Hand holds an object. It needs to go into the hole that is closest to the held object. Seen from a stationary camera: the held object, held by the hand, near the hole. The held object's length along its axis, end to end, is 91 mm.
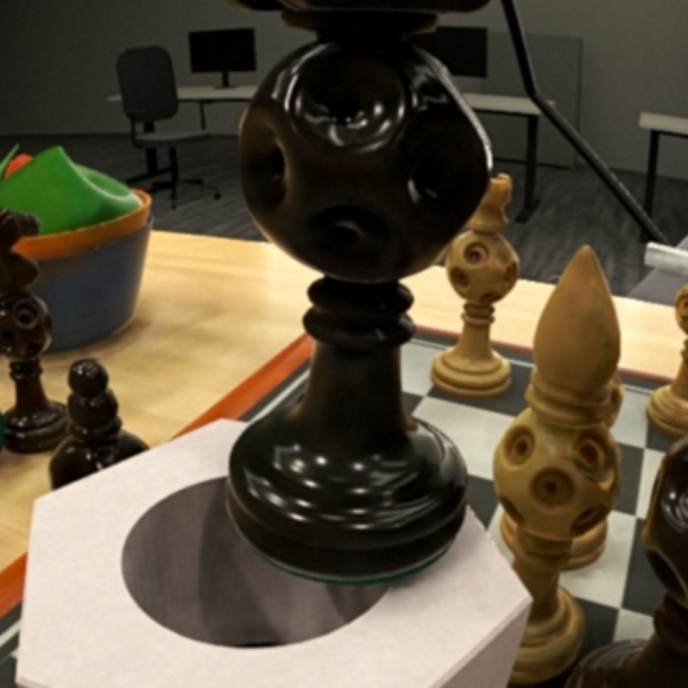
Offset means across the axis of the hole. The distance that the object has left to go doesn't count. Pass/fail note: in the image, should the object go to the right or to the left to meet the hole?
To the left
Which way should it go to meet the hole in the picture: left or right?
Left
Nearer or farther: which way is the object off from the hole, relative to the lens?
Farther
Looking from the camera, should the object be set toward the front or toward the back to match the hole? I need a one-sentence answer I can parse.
It should be set toward the front.
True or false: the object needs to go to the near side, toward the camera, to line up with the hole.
True
